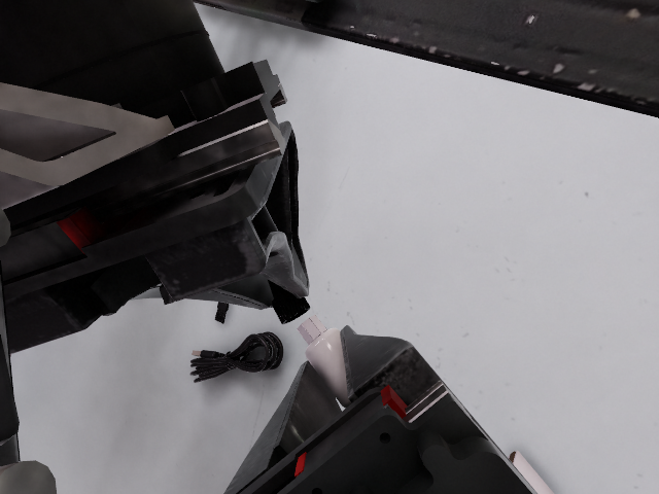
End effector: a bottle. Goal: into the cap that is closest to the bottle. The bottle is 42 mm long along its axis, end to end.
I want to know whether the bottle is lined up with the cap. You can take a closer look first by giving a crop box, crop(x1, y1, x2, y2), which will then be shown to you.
crop(270, 280, 380, 390)
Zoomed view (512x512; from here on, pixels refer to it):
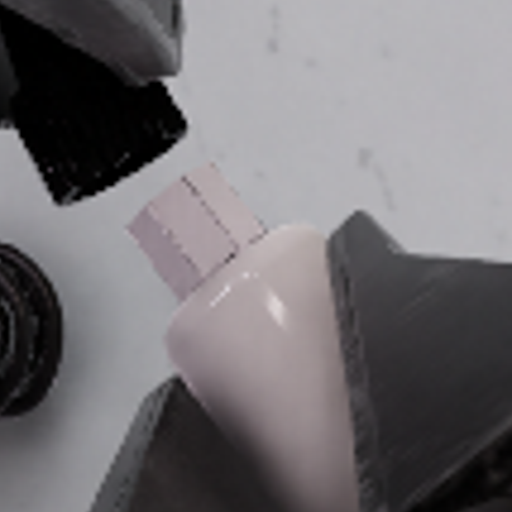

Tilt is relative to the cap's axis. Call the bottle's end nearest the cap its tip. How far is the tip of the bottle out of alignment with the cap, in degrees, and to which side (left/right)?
8 degrees, left

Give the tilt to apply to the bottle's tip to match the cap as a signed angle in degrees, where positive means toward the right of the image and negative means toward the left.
+8°

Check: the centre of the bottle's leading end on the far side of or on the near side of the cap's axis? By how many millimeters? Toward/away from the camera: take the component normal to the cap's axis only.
Can't tell exactly from this view: somewhere between 14.0 mm to the near side and 2.0 mm to the far side. A closer look or another angle would help.

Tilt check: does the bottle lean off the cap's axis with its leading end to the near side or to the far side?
far side

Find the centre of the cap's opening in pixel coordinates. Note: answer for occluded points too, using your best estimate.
[124, 168]

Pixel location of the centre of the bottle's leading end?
[171, 197]

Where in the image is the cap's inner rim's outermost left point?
[68, 202]

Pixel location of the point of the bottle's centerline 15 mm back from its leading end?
[260, 314]

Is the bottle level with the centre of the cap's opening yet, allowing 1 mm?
no

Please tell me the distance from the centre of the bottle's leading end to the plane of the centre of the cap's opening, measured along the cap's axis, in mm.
5.1

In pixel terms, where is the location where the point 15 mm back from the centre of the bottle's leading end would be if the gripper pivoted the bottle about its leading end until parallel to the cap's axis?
[244, 326]
